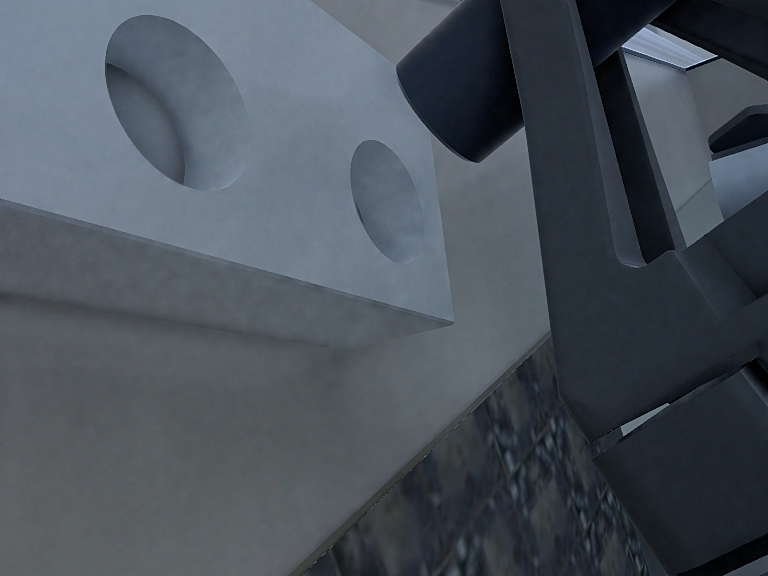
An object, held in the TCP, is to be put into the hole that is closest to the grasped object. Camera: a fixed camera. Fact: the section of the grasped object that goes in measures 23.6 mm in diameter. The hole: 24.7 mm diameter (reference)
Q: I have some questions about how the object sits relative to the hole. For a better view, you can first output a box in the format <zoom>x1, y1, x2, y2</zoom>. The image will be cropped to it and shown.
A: <zoom>210, 0, 670, 460</zoom>
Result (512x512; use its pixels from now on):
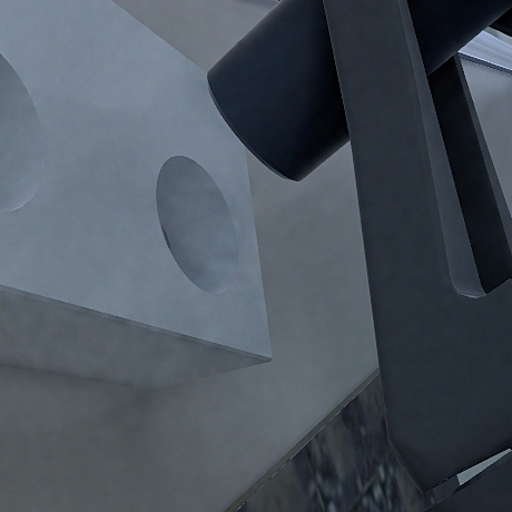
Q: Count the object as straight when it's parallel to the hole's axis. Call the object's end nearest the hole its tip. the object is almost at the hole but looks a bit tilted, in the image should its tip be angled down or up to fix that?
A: its tip should be angled up.
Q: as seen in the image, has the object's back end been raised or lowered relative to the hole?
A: it's been raised.
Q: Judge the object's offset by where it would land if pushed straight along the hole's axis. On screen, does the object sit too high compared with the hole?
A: Yes
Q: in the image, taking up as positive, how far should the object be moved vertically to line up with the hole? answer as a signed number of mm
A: -12 mm
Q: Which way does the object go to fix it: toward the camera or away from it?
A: Toward the camera, 5 mm.
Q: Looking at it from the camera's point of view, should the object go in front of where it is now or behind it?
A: front
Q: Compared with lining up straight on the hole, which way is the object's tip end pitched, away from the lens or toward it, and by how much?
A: Toward the lens, 7°
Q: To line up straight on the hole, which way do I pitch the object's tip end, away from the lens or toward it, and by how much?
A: Away from the lens, 7°
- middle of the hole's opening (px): (199, 224)
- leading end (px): (253, 128)
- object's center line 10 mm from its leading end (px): (299, 86)
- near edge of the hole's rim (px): (165, 240)
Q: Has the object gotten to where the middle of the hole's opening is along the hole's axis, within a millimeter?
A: no
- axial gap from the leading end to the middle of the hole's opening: 13 mm
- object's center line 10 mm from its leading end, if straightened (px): (307, 105)
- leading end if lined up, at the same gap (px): (267, 200)
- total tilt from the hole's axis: 20°
